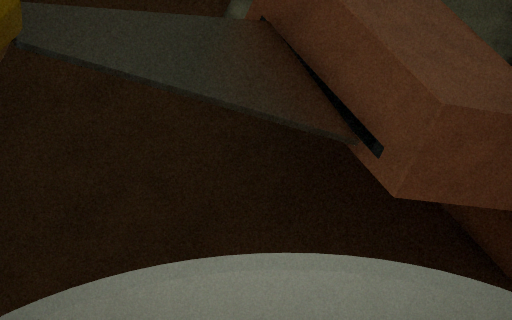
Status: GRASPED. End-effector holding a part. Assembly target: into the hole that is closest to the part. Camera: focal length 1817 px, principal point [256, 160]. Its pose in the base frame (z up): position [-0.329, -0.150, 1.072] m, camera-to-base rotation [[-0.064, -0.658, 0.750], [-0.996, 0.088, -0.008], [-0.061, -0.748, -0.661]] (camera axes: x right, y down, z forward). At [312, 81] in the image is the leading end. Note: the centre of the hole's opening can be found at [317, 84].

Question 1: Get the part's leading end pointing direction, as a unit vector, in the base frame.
[0.29, -0.80, -0.52]
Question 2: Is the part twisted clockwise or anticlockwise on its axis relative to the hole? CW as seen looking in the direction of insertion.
Clockwise
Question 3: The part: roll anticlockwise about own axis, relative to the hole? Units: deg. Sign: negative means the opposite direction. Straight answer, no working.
-2
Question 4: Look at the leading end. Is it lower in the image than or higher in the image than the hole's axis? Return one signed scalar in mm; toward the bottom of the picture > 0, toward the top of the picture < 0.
-0.6
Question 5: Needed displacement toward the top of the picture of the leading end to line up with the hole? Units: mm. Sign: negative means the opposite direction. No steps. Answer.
-0.6
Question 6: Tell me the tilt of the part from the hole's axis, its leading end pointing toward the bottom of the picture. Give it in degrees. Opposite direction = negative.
1
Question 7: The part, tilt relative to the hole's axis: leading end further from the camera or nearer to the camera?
Nearer
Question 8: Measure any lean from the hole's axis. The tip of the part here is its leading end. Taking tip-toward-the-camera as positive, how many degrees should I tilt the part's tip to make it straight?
-4 degrees
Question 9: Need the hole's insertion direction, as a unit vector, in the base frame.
[0.35, -0.77, -0.53]
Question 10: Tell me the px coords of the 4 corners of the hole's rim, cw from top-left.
[268, 22], [376, 139], [371, 150], [263, 32]
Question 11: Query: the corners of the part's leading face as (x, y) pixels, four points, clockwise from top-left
[270, 21], [361, 140], [357, 146], [267, 26]
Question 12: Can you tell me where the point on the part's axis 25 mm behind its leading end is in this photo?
[241, 68]
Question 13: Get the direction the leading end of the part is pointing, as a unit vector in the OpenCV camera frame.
[0.81, 0.12, 0.57]
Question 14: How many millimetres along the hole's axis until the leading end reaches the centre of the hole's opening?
2.0 mm
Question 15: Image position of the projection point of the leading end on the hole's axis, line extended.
[312, 83]
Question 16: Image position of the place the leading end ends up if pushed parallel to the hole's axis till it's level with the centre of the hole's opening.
[317, 82]
